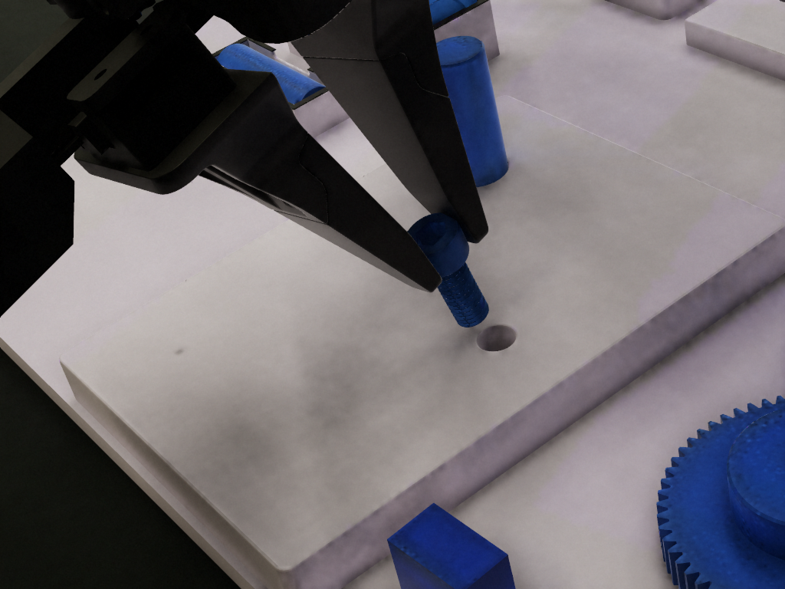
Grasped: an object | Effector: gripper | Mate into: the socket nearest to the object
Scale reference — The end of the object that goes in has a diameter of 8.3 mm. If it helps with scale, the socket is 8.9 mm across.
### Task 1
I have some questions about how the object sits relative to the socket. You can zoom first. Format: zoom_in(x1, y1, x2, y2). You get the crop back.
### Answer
zoom_in(350, 180, 580, 410)
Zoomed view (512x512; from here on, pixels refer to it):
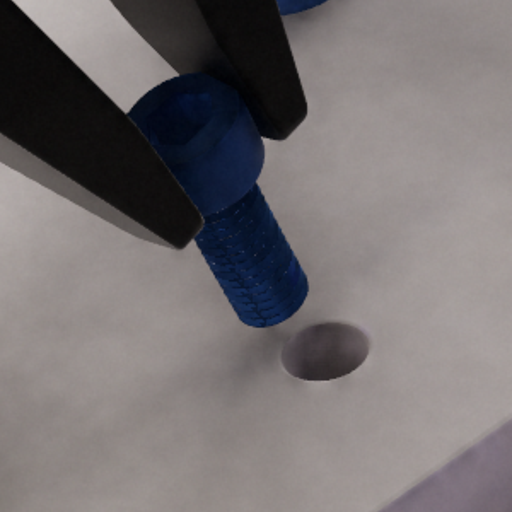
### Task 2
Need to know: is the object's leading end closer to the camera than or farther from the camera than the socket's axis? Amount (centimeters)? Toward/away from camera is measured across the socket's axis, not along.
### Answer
0.48 cm farther
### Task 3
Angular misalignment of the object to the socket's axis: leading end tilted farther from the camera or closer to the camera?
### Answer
farther
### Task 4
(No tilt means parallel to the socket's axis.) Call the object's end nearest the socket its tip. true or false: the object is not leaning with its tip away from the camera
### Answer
false
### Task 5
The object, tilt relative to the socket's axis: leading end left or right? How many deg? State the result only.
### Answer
11.3° right
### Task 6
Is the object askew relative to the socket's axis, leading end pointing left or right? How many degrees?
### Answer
11.3° right
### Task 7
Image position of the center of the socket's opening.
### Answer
[324, 350]
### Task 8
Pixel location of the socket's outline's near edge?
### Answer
[330, 377]
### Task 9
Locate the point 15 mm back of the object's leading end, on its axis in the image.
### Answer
[223, 204]
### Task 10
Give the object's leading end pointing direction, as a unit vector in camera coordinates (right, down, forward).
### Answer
[0.37, 0.64, 0.67]
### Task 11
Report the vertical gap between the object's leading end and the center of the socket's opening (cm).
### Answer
0.42
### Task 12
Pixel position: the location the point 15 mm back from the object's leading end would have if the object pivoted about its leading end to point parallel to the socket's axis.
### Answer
[248, 184]
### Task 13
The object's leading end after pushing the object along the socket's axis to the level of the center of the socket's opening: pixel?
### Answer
[279, 330]
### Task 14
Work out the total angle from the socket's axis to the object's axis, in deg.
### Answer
13.7
